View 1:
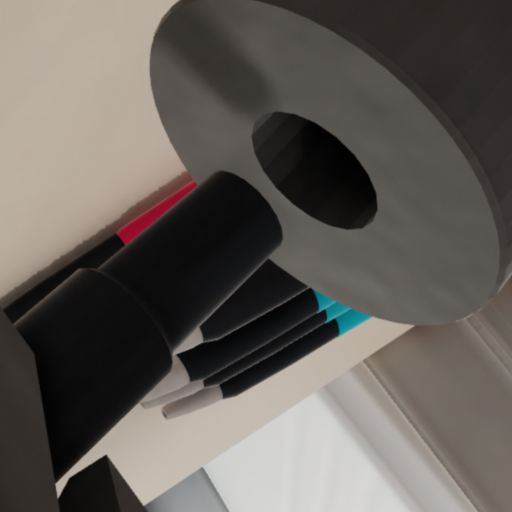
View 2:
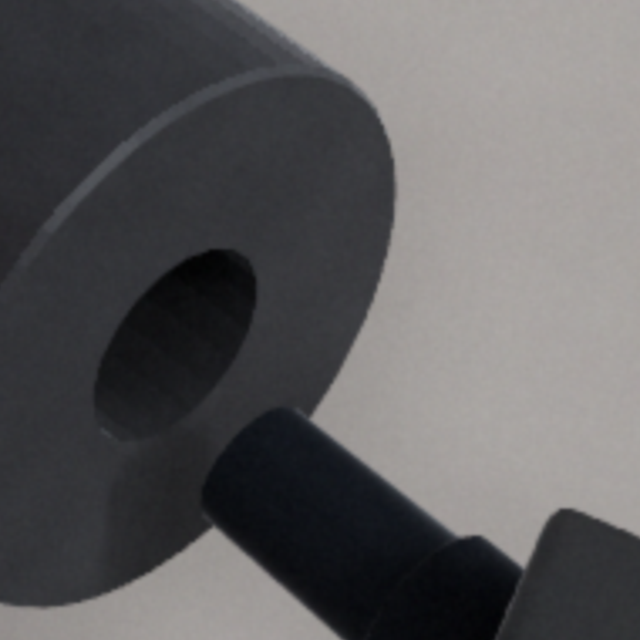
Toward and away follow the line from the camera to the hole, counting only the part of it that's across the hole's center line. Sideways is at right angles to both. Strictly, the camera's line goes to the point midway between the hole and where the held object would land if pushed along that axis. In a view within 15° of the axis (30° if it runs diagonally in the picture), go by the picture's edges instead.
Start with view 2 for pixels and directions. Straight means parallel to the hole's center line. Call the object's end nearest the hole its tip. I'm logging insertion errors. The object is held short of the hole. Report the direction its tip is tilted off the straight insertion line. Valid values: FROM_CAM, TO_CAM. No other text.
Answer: TO_CAM

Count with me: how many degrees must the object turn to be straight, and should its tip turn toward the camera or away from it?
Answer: 4 degrees, away from the camera.

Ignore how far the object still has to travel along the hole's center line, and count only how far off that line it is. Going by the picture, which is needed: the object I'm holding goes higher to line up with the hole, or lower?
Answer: higher

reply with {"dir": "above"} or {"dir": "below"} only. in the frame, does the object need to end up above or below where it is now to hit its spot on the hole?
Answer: {"dir": "above"}

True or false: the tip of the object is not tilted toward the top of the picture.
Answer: False
